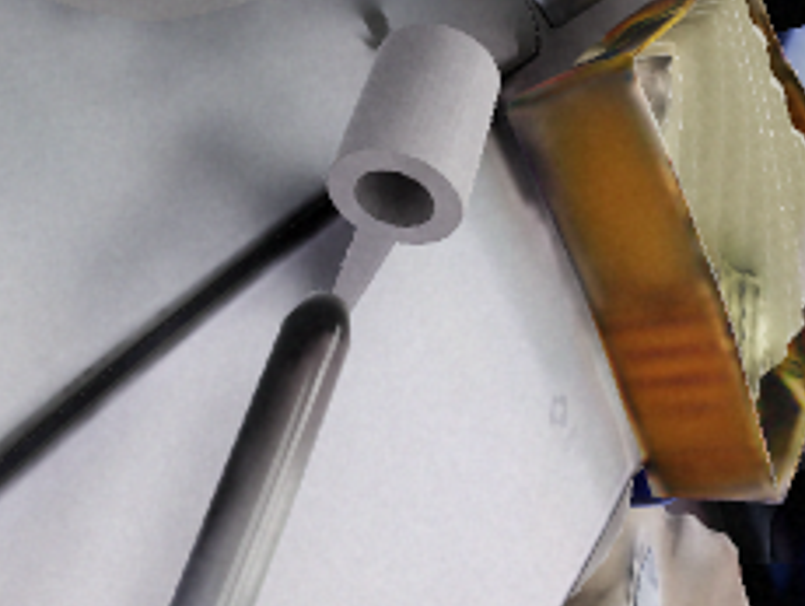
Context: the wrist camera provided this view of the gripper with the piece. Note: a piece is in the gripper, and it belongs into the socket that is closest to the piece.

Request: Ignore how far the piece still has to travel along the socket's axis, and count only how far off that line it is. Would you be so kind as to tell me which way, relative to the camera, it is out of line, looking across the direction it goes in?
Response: Away from the camera
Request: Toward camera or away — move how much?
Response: 3.7 mm toward the camera.
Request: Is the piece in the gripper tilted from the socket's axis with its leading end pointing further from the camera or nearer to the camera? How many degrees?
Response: Nearer, 1°
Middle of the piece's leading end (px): [327, 303]
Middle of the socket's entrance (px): [394, 199]
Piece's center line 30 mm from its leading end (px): [250, 507]
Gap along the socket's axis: 17.8 mm
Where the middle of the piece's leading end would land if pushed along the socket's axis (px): [363, 206]
